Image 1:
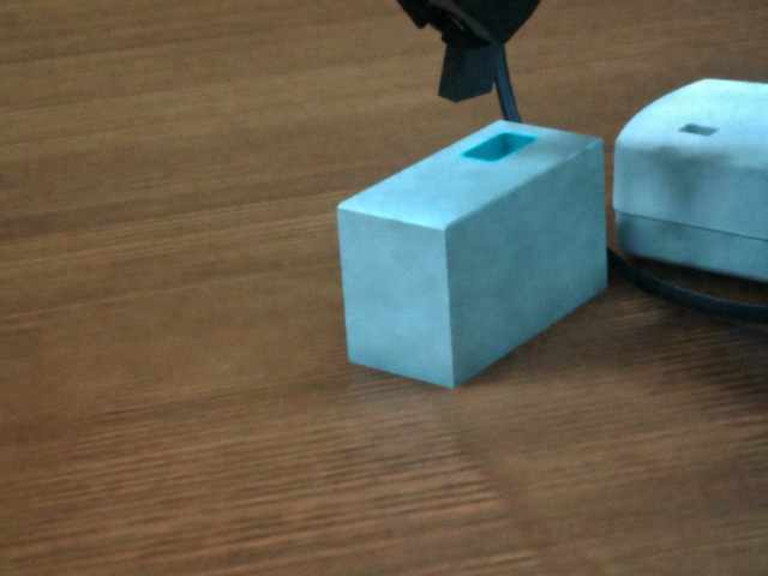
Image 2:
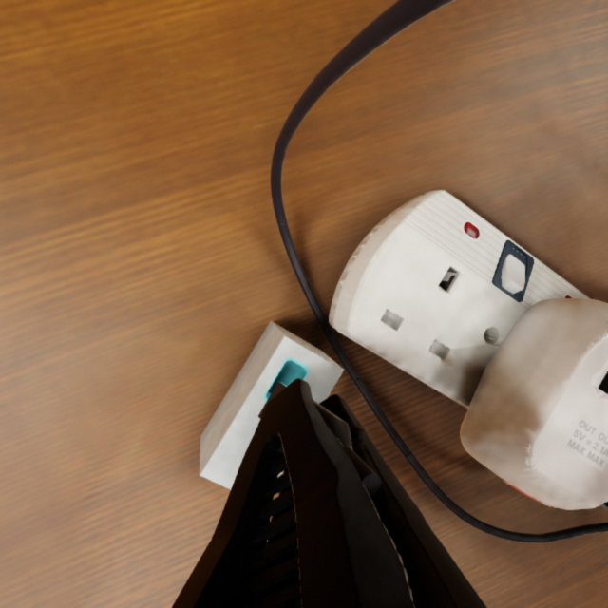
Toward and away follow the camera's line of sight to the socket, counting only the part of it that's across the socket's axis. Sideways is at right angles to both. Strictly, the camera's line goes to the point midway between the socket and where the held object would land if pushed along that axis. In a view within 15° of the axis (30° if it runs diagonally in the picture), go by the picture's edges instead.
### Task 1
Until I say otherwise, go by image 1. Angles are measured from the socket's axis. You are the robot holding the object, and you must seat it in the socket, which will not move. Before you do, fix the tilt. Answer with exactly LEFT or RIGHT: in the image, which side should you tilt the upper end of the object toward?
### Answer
LEFT

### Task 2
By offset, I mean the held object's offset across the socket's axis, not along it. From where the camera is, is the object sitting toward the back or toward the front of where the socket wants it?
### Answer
front

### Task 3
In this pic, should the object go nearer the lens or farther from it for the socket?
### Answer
Farther

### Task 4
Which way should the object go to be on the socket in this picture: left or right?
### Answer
right
